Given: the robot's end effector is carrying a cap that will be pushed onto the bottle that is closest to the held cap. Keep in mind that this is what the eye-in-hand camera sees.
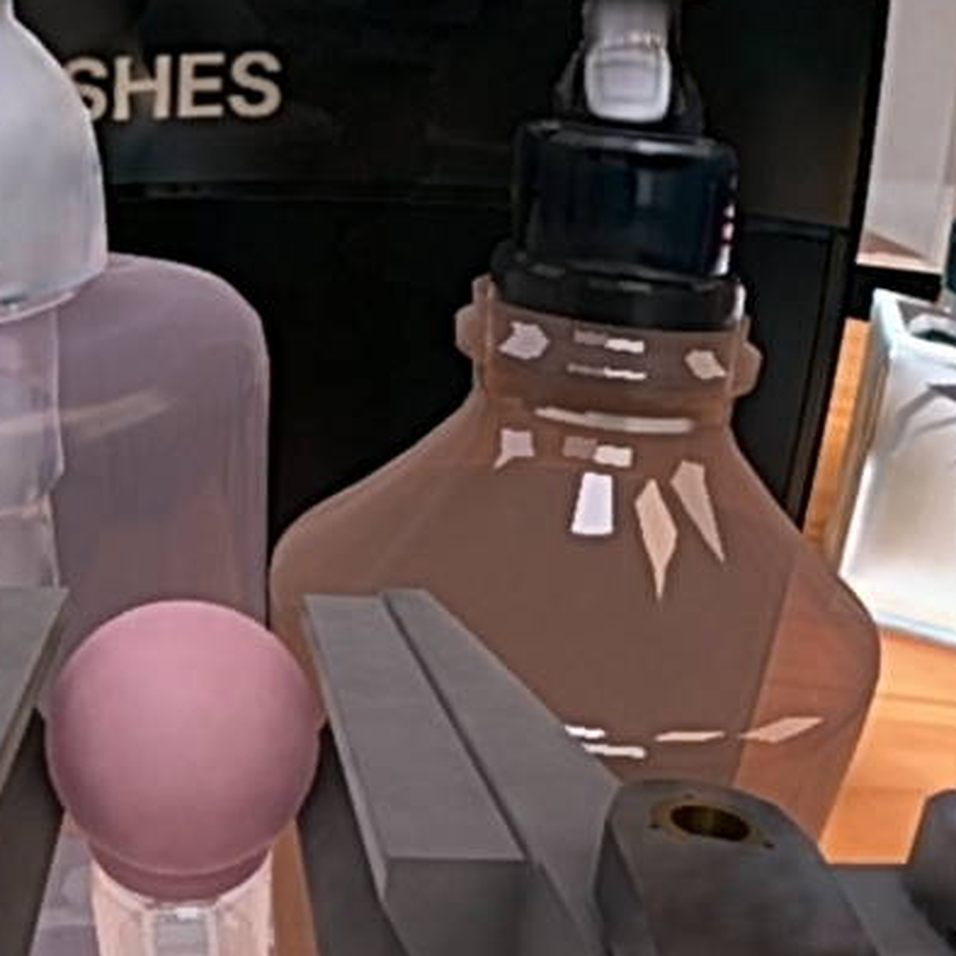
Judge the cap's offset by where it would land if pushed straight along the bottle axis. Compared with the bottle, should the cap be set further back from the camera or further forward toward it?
Further forward

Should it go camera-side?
Yes.

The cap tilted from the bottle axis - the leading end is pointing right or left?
Left

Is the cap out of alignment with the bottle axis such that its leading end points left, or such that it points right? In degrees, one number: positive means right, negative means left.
-3.6

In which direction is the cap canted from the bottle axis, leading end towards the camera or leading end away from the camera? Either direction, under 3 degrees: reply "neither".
Away

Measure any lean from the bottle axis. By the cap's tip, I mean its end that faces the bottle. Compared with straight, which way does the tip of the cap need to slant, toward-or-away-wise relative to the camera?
Toward the camera

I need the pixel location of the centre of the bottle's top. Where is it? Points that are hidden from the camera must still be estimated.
(179, 856)

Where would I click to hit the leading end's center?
(179, 826)

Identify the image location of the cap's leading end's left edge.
(84, 829)

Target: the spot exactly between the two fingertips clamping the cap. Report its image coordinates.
(183, 698)

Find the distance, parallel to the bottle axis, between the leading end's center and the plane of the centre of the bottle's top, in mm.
2 mm

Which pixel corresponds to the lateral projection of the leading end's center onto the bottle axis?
(178, 841)

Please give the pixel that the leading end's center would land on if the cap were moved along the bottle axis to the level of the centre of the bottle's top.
(180, 841)
